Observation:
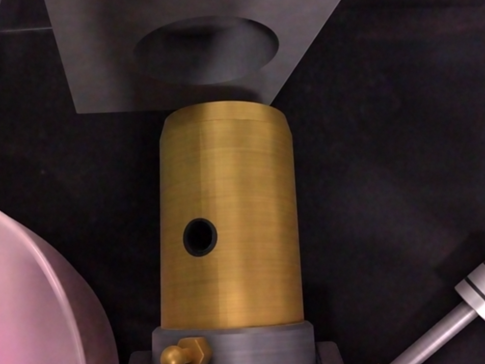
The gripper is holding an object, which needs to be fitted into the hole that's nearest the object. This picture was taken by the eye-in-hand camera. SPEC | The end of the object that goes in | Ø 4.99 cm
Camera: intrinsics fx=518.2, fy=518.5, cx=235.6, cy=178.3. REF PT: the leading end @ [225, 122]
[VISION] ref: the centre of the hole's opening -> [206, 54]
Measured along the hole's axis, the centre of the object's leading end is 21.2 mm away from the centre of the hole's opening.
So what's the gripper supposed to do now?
Tilt the object's rear end 4° right, pivoting on its leading end. Shift the object 4 mm left and 15 mm towards the camera. Then push it straight in.

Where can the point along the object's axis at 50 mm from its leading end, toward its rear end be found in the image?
[230, 253]

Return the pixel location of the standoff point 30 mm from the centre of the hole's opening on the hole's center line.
[215, 133]

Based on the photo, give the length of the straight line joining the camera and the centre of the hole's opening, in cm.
19.4 cm

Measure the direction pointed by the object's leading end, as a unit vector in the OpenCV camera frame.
[-0.04, -0.98, 0.22]

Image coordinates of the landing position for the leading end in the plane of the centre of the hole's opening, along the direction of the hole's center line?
[219, 71]
